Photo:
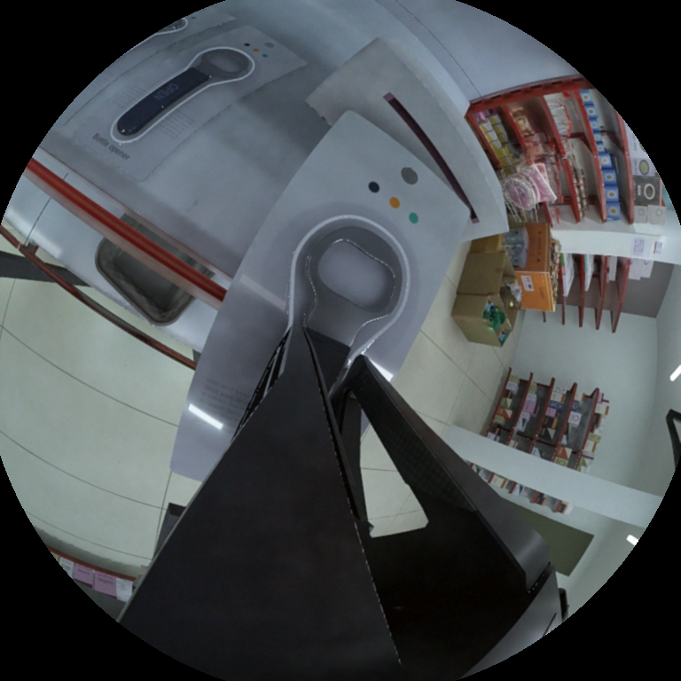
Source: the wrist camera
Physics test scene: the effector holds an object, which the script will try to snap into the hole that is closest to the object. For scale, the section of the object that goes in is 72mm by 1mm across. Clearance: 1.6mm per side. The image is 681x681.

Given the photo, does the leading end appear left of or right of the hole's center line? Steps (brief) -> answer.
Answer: Leading end at (418, 159), hole at (440, 162)
Gap along the axis ≈ 13.6 mm
Pushed straight in, it lands at (421, 148)
Its miss has a component of 21.6 px left
Scale that way ≈ 2.15 px/mm
Offset = 21.6 / 2.15 = 10.0 mm
Answer: Left
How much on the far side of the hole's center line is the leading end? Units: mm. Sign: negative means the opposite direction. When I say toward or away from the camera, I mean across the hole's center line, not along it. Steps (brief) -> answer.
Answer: Leading end at (418, 159), hole at (440, 162)
Gap along the axis ≈ 13.6 mm
Pushed straight in, it lands at (421, 148)
Its miss has a component of 7.9 px closer to the camera
Scale that way ≈ 1.76 px/mm
Offset = 7.9 / 1.76 = 4.5 mm
Answer: -4.5
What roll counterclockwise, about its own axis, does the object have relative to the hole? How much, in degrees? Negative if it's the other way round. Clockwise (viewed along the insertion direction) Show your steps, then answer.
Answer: Across its leading end, its midline runs from (349, 109) to (470, 210)
Matched to the hole, that would run from (357, 100) to (459, 212)
So it's rolled about 11° counterclockwise
Answer: 11
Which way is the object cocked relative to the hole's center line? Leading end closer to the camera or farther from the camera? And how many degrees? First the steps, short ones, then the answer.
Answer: Leading end at (418, 159)
50 mm back along its center line: (368, 251)
If it were straight, that would be at (395, 229)
The difference has a component of 36.1 px farther from the camera
At about 2.11 px/mm, that's 36.1 / 2.11 = 17.1 mm
Its rear end leans asin(17.1 / 50) = 20° that way, so its leading end points closer to the camera
Answer: 20° closer
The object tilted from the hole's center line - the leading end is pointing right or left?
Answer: Right
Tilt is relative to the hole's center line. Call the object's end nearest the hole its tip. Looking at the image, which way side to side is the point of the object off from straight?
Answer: Right
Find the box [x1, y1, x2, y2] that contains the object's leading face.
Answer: [348, 109, 470, 210]
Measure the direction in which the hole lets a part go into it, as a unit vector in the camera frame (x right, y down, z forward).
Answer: [0.34, -0.88, 0.32]
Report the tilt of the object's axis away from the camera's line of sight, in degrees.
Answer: 47
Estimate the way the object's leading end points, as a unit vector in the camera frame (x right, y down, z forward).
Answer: [0.45, -0.89, -0.05]
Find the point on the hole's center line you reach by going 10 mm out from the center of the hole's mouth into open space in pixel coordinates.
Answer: (439, 170)
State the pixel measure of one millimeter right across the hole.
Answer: 2.1
